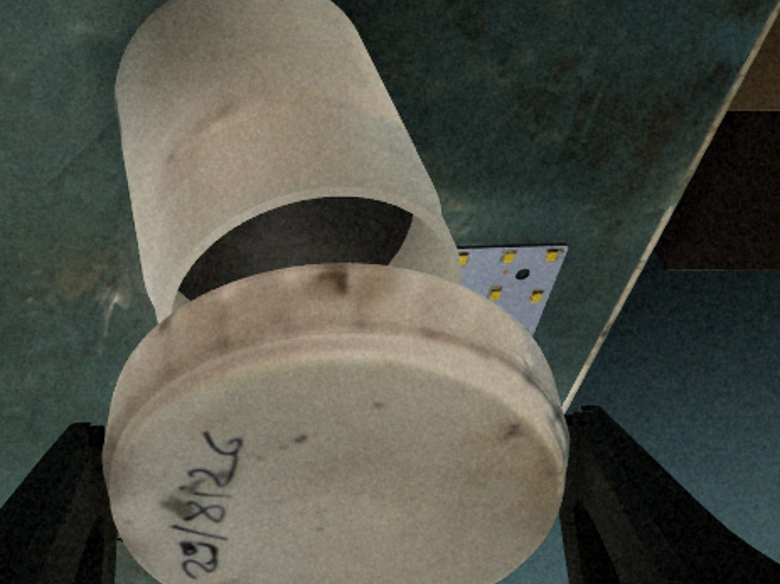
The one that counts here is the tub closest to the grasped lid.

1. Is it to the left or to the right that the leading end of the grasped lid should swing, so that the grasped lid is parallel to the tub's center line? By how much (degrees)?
11 degrees left
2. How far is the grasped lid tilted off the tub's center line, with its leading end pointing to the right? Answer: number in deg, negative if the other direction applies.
11
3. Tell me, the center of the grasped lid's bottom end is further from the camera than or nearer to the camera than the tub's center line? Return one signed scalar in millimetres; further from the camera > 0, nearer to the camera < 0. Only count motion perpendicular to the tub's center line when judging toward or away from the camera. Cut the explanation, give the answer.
-13
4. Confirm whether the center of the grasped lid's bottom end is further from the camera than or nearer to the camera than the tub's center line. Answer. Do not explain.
Nearer
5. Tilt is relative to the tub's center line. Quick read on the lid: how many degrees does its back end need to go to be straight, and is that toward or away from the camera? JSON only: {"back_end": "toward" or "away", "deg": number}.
{"back_end": "away", "deg": 3}
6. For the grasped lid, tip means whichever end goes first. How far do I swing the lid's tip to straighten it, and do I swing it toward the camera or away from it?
3°, toward the camera
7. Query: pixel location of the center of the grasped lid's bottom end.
(334, 421)
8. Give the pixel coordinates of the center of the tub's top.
(314, 307)
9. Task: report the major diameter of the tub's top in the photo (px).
310
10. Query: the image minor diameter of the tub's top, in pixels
210
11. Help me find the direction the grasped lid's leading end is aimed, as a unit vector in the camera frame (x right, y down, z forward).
[-0.05, -0.68, 0.73]
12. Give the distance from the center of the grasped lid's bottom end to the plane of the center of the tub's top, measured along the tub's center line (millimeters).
35
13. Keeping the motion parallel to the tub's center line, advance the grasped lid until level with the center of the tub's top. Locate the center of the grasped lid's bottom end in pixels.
(284, 258)
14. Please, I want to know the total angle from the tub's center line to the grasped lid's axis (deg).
12
